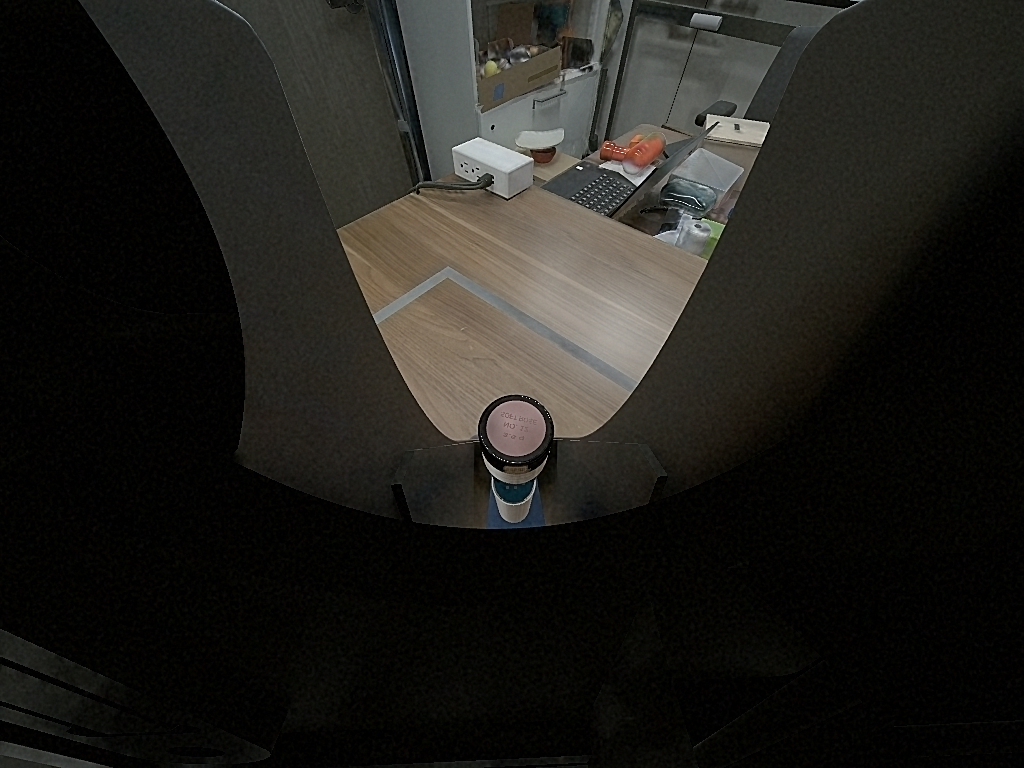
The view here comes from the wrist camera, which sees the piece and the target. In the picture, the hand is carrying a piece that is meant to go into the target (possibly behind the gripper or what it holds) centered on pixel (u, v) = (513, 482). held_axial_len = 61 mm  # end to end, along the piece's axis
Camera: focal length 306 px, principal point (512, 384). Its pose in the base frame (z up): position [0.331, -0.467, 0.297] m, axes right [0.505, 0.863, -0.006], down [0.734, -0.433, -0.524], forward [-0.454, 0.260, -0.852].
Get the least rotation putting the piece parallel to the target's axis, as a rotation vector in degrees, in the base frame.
[0, -2, 0]
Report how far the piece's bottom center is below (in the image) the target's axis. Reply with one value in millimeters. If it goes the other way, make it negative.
+1.6
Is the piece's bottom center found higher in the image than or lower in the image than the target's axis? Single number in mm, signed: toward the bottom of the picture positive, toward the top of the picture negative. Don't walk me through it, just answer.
+1.6
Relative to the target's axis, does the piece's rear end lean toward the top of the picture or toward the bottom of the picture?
Down
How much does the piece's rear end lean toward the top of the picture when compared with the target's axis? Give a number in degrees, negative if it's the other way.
-2
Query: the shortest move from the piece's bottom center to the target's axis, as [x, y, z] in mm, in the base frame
[-1.4, 0.8, 0.0]
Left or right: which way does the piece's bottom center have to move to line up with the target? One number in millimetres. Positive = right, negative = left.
-0.1
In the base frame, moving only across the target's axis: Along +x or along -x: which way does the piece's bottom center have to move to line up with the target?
-x
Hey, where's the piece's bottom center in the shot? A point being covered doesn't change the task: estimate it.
(513, 482)
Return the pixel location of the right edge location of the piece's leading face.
(533, 482)
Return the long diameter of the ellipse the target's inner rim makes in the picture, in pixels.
42 px
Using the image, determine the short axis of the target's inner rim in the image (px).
41 px
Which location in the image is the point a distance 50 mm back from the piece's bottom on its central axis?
(515, 441)
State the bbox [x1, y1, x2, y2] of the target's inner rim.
[493, 461, 534, 503]
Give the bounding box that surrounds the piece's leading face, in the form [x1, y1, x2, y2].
[494, 463, 533, 502]
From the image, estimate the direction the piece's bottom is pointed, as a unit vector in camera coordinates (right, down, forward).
[0.00, 0.50, 0.87]
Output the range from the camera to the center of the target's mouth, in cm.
13.8 cm
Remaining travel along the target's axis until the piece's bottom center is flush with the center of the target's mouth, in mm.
Can't tell exactly when looking along the axis: about 1 to 16 mm. A side view would help.
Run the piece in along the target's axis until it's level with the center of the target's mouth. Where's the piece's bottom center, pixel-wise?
(513, 485)
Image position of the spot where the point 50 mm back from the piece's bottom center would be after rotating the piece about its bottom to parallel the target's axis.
(513, 436)
